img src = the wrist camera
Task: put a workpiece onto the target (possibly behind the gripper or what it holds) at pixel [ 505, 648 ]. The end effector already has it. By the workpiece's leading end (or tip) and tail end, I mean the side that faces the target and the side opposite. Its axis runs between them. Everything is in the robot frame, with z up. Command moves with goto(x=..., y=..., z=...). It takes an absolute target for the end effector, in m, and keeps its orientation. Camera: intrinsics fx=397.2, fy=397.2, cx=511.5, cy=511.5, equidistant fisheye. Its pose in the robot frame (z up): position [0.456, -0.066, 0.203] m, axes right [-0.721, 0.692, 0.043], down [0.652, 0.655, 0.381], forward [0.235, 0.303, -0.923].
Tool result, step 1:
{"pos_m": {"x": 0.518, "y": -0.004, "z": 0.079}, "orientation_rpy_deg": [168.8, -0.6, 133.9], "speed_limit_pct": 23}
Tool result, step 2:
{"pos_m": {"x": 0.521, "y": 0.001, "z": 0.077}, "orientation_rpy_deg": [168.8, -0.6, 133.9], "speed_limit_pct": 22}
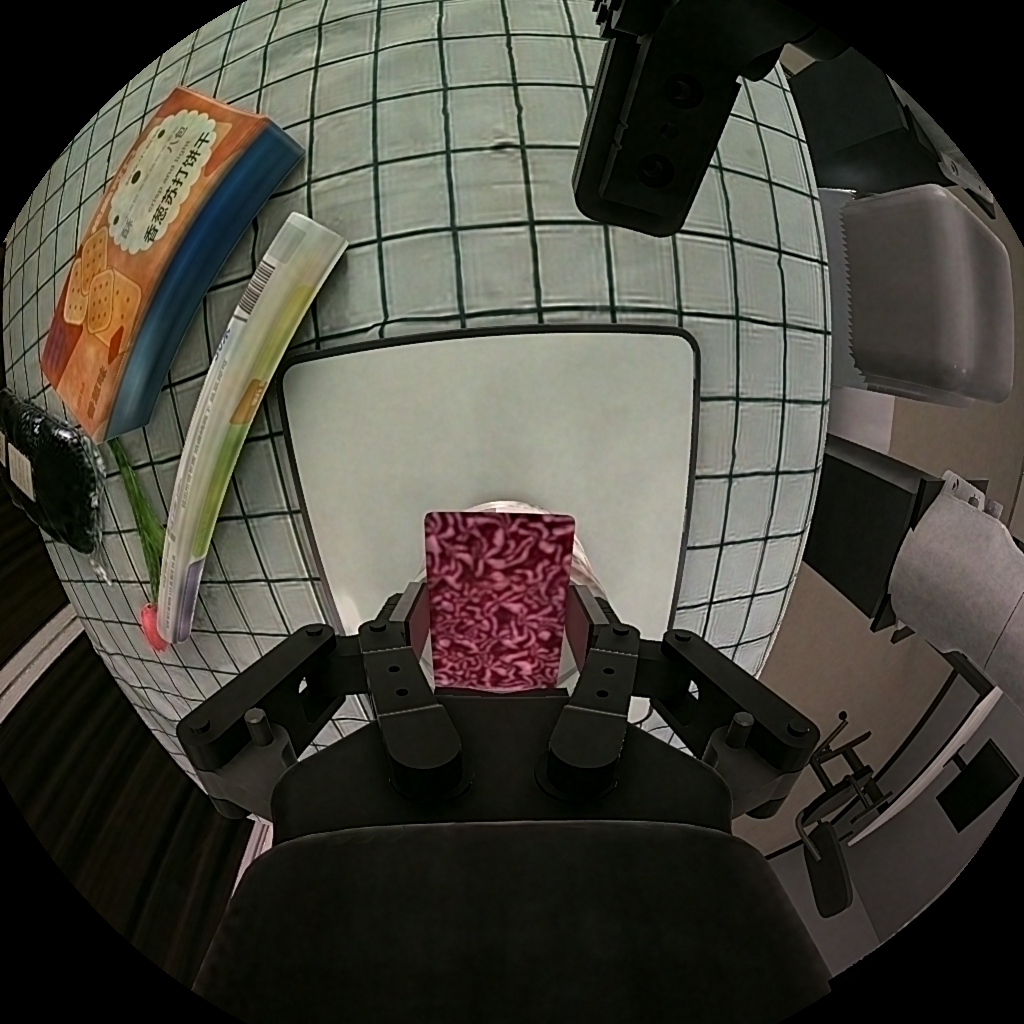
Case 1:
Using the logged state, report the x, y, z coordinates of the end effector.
{"x": 0.521, "y": 0.001, "z": 0.077}

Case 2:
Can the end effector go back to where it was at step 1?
goto(x=0.518, y=-0.004, z=0.079)
